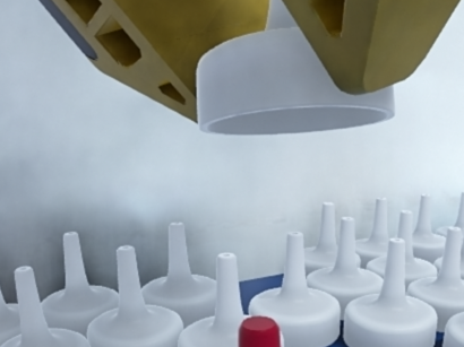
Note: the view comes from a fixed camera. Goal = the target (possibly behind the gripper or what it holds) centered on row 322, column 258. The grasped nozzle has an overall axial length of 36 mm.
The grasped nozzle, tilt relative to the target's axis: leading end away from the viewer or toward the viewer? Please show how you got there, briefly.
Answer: If it were straight, the grasped nozzle would be seen about 90° from end-on
It's seen about 98° from end-on
Its rear end leans 98 - 90 = 8° away from the viewer, so its leading end points toward the viewer
Answer: toward
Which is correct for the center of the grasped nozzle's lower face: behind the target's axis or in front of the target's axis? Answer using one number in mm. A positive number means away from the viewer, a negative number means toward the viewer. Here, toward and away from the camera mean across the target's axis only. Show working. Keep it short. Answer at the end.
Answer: Leading end at [297, 122], target at [258, 322]
Gap along the axis ≈ 32.9 mm
Pushed straight on, it lands at [293, 310]
Its miss has a component of 12.4 px away from the viewer
Scale that way ≈ 2.36 px/mm
Offset = 12.4 / 2.36 = 5.3 mm
Answer: 5.3
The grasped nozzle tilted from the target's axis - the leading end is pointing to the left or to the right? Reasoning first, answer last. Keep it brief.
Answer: Leading end at [297, 122]
10 mm back along its center line: [293, 64]
If it were straight, that would be at [299, 62]
The difference has a component of 5.5 px to the left
At about 6.09 px/mm, that's 5.5 / 6.09 = 0.9 mm
Its rear end leans asin(0.9 / 10) = 5° that way, so its leading end points to the right
Answer: right
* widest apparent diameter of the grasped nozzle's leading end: 198 px
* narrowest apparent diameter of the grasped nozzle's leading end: 27 px
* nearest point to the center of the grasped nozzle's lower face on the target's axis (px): [258, 122]
